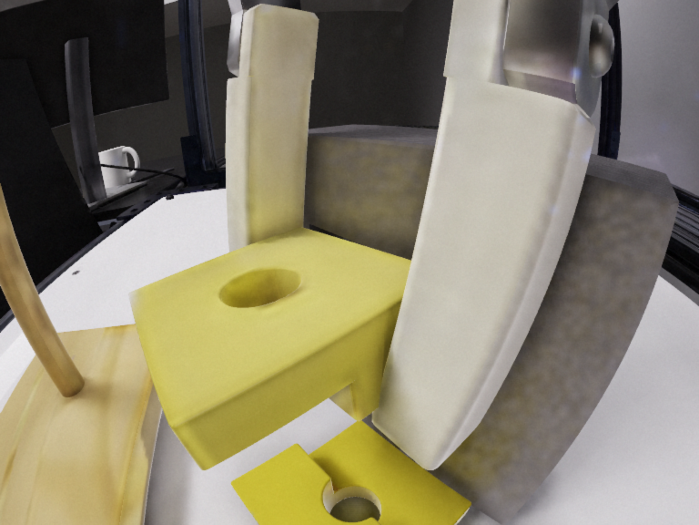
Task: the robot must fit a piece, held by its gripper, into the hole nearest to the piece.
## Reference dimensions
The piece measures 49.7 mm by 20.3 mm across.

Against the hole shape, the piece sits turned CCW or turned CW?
CCW

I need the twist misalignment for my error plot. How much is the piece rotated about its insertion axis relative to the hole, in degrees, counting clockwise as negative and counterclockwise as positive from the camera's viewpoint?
5°

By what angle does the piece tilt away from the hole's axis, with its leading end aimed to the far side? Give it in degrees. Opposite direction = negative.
-1

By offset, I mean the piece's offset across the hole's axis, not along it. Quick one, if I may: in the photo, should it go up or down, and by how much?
Down, 1 mm

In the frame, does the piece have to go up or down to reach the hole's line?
It has to go down in the frame.

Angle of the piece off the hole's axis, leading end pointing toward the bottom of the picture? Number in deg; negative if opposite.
-1

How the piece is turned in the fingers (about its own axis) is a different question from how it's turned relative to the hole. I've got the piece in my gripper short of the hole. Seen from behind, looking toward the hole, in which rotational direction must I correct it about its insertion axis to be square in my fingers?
Clockwise

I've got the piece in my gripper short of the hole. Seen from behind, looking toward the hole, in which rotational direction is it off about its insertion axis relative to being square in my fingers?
Counter-clockwise

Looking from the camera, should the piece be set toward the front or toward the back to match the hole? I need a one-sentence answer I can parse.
It should be set toward the back.

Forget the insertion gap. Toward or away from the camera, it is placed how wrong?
Too much toward the camera
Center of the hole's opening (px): [368, 284]
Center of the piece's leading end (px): [361, 281]
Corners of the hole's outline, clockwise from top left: [308, 223], [454, 283], [442, 360], [315, 284]
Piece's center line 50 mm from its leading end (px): [165, 378]
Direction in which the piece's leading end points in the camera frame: [0.76, -0.35, 0.56]
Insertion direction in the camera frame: [0.75, -0.33, 0.58]
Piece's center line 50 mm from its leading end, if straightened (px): [163, 375]
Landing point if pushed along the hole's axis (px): [374, 275]
